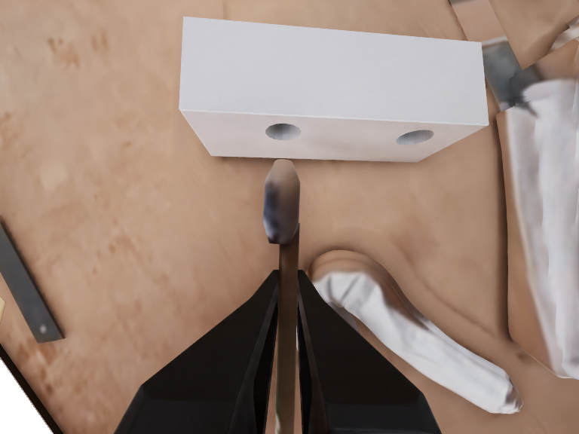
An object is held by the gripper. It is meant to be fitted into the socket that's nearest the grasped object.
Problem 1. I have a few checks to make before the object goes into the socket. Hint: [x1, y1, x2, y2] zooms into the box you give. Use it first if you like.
[190, 90, 420, 320]
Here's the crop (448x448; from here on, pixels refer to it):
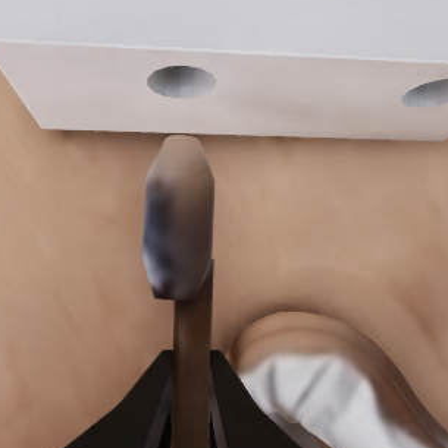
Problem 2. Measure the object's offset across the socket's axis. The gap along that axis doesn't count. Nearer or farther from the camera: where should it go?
farther
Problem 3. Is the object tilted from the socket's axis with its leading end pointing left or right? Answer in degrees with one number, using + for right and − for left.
1.8
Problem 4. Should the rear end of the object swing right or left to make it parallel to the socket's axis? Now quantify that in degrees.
1.8 degrees right
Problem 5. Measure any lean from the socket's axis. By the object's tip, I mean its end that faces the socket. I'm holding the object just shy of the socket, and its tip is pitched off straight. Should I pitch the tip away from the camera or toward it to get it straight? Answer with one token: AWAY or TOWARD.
AWAY
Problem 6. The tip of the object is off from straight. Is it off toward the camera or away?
toward
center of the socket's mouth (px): (181, 83)
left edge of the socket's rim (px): (146, 82)
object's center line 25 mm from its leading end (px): (178, 235)
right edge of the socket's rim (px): (216, 83)
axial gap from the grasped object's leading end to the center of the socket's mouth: 17 mm
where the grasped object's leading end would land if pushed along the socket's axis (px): (182, 76)
